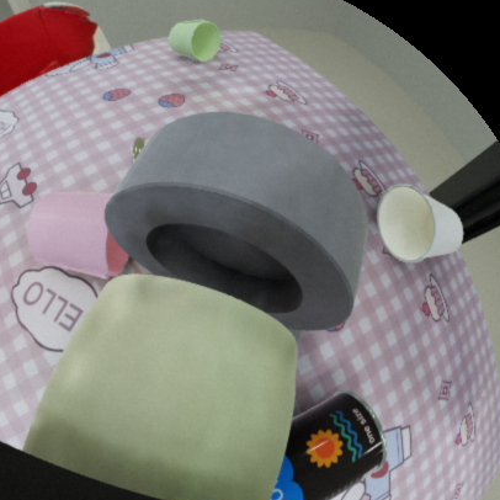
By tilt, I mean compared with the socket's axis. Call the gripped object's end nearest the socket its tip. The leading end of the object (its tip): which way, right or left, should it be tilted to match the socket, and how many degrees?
Right, 5°
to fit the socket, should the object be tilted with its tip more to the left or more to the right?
right
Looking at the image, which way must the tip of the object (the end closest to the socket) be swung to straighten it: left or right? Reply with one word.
right
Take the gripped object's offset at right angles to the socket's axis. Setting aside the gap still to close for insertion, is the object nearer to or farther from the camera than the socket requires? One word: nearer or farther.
nearer
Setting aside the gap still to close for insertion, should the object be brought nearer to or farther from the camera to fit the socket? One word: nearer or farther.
farther
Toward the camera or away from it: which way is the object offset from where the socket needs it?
Toward
